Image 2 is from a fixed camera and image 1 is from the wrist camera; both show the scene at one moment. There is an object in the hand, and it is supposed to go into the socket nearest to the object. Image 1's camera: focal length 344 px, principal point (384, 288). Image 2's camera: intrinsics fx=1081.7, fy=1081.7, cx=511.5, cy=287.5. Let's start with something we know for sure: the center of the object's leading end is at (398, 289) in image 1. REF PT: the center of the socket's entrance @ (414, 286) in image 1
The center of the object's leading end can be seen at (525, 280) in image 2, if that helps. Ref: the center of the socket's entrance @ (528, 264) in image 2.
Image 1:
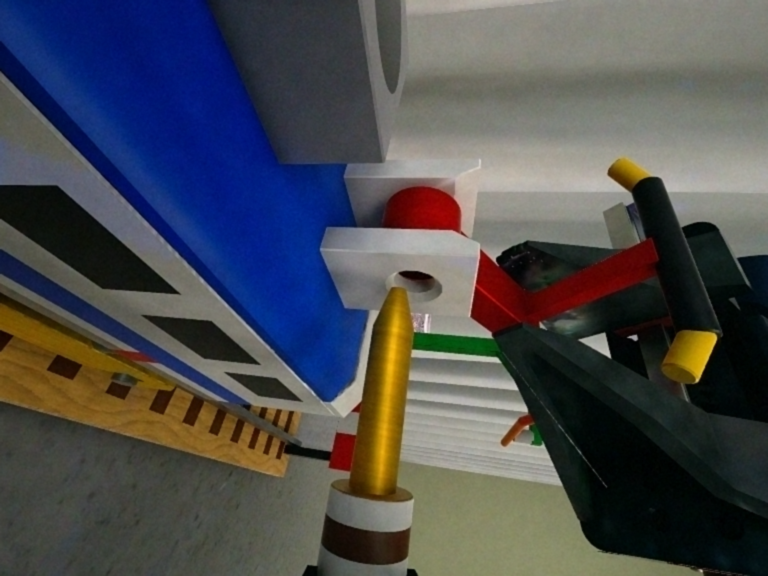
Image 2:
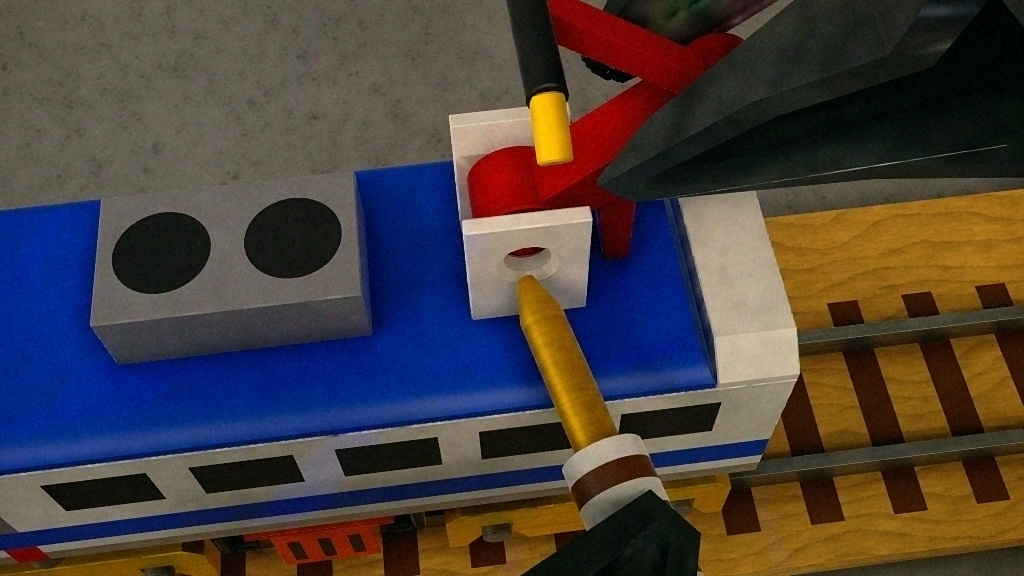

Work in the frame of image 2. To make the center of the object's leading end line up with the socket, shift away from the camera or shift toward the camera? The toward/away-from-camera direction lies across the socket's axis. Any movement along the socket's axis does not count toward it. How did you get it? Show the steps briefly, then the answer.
Image 2: leading end at (525, 280), socket at (528, 264)
Image 1: leading end at (398, 289), socket at (414, 286)
Let g be the gap along the axis, d the offset away from image 2's camera, and s the offset to the right in image 2
s ≈ -1.0 mm
In image 2 it looks 2.7 mm out along the axis: 0.86 g + 0.52 d = 2.7
In image 1 it looks -3.0 mm across the axis (right is positive): -0.98 d + 0.21 s = -3.0
Solving: g = 1.4 mm, d = 2.8 mm
=> Toward
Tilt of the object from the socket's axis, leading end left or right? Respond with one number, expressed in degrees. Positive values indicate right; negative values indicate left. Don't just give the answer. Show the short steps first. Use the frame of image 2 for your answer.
Leading end at (525, 280)
30 mm back along its center line: (588, 424)
If it were straight, that would be at (549, 434)
The difference has a component of 40.6 px right
At about 6.02 px/mm, that's 40.6 / 6.02 = 6.7 mm
Its rear end leans asin(6.7 / 30) = 13° that way, so its leading end points left
=> -13
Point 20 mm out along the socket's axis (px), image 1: (399, 382)
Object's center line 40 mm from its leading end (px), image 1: (368, 519)
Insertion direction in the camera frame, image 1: [0.18, -0.83, 0.53]
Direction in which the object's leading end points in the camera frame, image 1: [0.14, -0.93, 0.33]
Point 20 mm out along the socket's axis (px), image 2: (544, 364)
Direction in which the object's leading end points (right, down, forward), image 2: [-0.34, -0.81, 0.48]
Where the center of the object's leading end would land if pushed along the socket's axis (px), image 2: (524, 273)
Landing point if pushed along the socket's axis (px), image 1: (399, 283)
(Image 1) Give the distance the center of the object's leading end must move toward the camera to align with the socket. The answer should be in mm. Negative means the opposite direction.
-0.3
